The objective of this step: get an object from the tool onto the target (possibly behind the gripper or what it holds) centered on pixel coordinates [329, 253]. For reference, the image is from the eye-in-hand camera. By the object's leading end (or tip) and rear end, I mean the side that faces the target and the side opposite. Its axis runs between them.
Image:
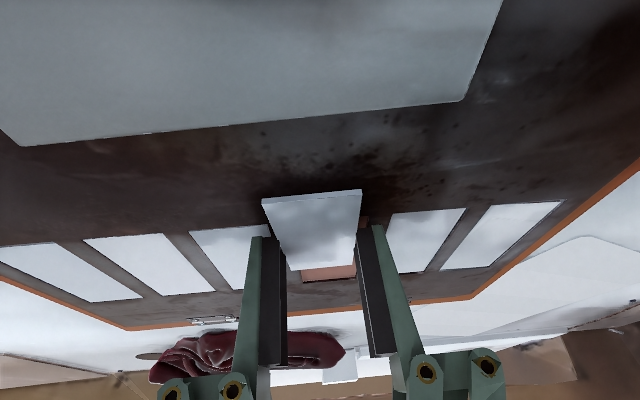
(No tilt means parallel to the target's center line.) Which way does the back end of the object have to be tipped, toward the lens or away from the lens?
Toward the lens
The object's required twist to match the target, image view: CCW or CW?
CW
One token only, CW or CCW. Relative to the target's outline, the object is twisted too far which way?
CCW
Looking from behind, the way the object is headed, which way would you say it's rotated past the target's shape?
Counterclockwise.
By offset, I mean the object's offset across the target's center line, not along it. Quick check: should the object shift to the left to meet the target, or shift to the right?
It should shift to the right.
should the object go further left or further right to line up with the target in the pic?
further right
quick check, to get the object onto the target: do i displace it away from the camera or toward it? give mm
away from the camera, 29.3 mm
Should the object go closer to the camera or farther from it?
Farther
